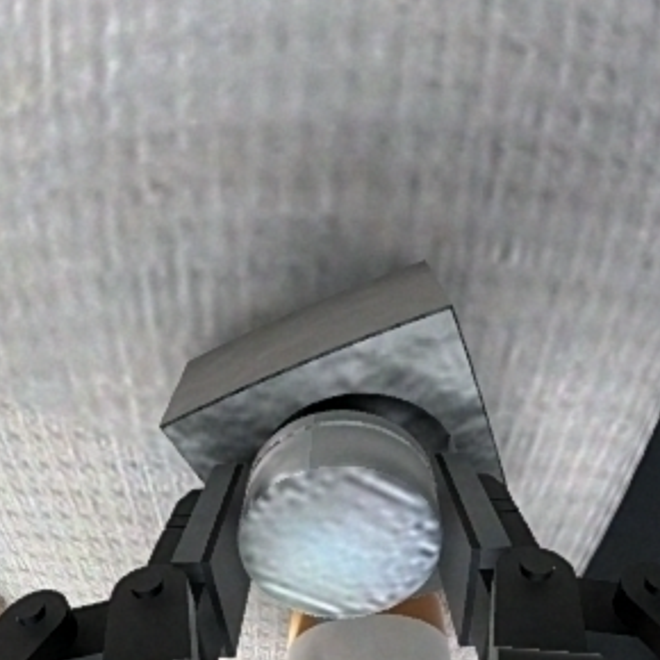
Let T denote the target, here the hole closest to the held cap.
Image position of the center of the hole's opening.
(359, 479)

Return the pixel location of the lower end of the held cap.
(341, 494)

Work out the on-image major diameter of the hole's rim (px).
201 px

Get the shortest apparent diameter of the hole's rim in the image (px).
154 px

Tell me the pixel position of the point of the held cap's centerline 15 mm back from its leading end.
(342, 538)

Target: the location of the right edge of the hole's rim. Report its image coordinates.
(458, 474)

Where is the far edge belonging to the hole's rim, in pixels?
(362, 547)

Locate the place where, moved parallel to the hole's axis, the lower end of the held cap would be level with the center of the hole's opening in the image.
(340, 479)

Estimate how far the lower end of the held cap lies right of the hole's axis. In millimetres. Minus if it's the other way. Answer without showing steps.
-4

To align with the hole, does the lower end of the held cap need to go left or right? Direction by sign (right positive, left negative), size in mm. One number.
4

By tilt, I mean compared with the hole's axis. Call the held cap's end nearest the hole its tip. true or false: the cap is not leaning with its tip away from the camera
false

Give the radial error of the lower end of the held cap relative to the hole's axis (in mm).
4 mm
